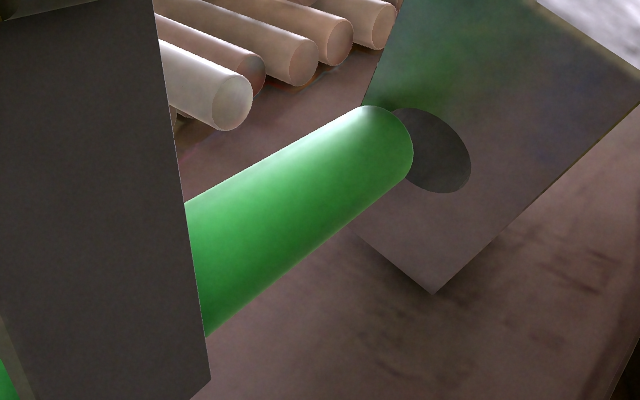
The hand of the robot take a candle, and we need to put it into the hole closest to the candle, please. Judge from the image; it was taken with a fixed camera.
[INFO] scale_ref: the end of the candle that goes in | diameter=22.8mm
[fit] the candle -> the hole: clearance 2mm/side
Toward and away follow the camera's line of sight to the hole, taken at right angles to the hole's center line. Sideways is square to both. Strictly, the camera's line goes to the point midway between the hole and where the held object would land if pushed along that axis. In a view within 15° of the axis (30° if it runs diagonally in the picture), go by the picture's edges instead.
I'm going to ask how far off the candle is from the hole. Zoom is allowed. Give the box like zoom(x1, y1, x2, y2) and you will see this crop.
zoom(190, 30, 560, 400)
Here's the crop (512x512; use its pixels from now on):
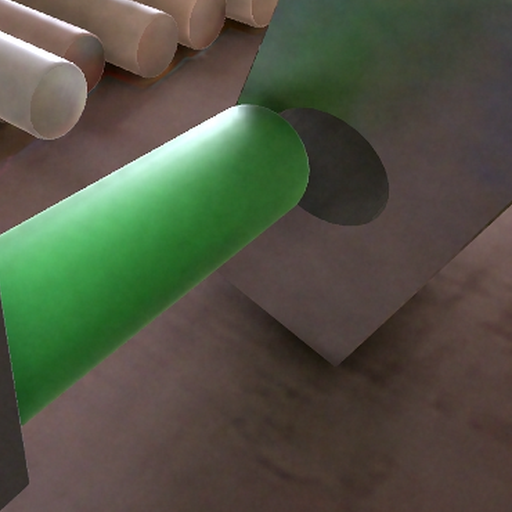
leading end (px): (258, 160)
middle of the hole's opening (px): (323, 169)
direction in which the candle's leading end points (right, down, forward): [0.58, -0.41, 0.70]
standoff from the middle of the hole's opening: 3 mm
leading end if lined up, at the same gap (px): (314, 179)
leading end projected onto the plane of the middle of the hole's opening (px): (267, 150)

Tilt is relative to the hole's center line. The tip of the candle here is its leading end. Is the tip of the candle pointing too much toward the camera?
No

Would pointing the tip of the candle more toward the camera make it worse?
No

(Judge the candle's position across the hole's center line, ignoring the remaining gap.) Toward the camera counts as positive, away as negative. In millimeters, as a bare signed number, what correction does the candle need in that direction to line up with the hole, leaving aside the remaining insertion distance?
7

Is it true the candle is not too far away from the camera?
No
